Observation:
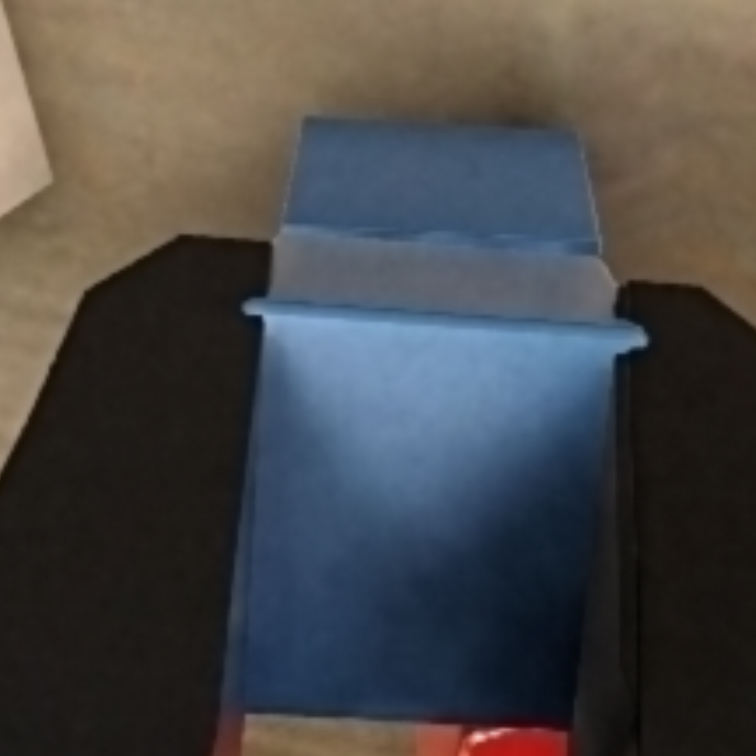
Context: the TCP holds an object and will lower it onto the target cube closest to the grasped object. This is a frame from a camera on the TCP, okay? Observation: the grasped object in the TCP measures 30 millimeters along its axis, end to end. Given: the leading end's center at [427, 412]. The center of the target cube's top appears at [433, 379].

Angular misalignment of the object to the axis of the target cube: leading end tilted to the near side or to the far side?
far side
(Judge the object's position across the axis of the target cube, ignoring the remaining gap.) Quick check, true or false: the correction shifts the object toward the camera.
False
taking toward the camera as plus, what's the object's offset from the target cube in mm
+6.8 mm
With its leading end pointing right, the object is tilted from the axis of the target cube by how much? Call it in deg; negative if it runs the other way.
-1
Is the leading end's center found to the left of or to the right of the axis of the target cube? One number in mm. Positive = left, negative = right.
0.5
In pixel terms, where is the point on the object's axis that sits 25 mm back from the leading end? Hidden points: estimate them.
[429, 502]
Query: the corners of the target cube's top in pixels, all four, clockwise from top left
[278, 223], [603, 240], [575, 522], [272, 510]
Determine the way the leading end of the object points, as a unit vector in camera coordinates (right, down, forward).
[-0.07, -0.15, 0.99]
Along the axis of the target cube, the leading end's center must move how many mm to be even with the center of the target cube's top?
18.3 mm
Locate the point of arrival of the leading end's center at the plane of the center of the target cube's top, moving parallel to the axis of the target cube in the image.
[428, 313]
